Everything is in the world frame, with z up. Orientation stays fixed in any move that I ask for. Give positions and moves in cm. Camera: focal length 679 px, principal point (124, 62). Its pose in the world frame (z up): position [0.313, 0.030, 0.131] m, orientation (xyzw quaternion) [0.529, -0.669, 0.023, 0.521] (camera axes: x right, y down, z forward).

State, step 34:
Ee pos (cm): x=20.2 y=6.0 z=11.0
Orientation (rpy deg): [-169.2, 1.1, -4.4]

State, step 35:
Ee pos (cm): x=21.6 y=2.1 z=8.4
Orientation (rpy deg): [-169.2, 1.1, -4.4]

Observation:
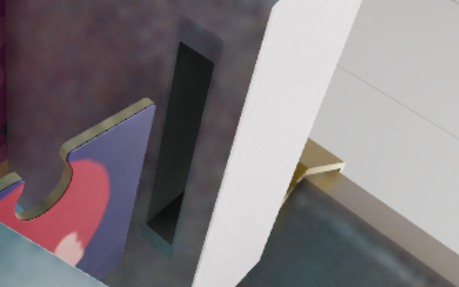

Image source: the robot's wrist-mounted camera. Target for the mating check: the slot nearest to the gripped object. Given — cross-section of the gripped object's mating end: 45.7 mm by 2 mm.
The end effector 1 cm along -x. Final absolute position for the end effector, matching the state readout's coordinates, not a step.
x=20.6 y=2.1 z=8.4

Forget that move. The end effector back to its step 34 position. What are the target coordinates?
x=20.2 y=6.0 z=11.0
